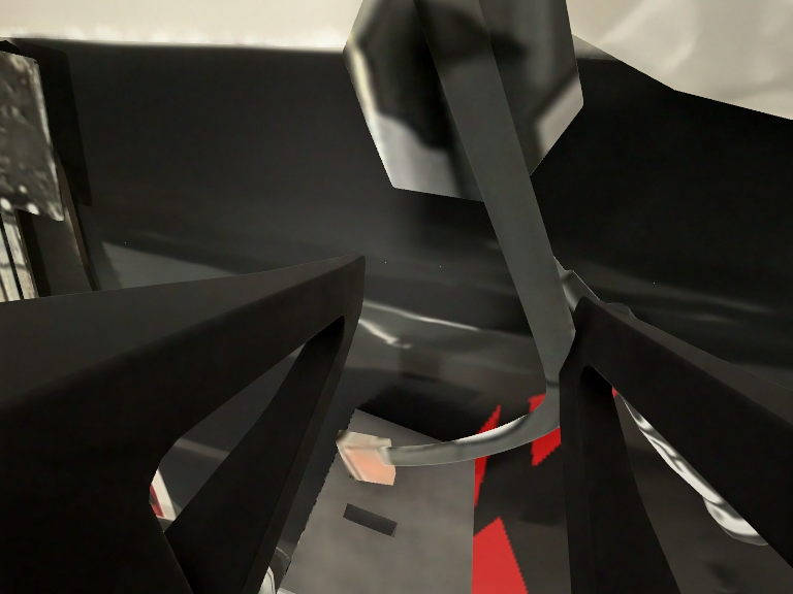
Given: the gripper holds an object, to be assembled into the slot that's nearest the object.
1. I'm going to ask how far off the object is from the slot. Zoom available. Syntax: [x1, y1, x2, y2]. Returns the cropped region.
[180, 274, 500, 594]
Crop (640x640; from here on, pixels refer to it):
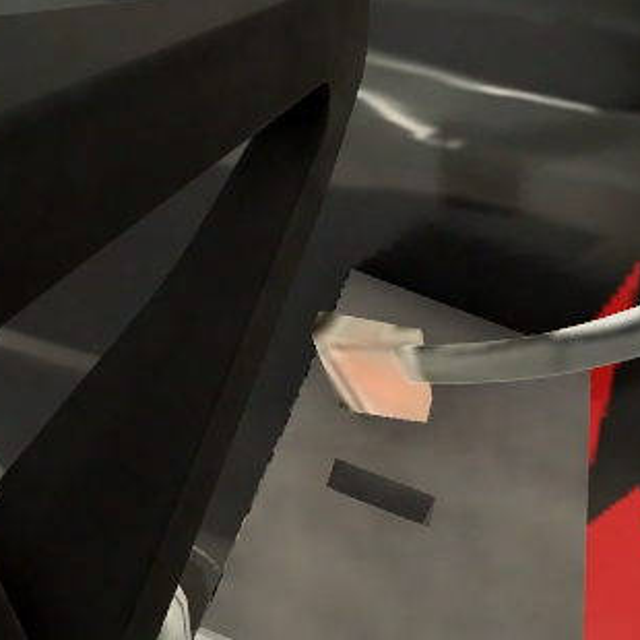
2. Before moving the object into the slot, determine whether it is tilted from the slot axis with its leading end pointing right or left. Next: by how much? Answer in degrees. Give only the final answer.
right, 11 deg
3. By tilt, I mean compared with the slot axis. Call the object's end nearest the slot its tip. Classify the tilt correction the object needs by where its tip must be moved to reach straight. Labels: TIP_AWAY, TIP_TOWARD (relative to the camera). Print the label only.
TIP_TOWARD
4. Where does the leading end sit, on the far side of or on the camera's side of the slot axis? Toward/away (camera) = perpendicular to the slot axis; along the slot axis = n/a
far side
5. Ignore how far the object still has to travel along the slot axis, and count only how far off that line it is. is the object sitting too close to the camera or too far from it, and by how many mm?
too far from the camera, 3.9 mm
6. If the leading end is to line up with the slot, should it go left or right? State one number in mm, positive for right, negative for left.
5.8
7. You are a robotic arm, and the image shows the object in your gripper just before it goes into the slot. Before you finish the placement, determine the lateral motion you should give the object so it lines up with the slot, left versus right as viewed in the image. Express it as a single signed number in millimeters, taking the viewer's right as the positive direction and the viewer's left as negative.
+5.8 mm
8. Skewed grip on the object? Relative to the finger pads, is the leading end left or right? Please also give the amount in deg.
right, 2 deg
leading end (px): (378, 406)
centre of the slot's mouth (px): (381, 492)
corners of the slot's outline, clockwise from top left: (335, 458), (435, 497), (429, 527), (325, 487)
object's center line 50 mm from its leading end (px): (385, 182)
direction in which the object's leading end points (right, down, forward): [-0.06, 0.82, 0.57]
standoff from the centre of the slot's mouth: 13.4 mm
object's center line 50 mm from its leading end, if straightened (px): (475, 167)
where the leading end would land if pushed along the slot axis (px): (358, 456)
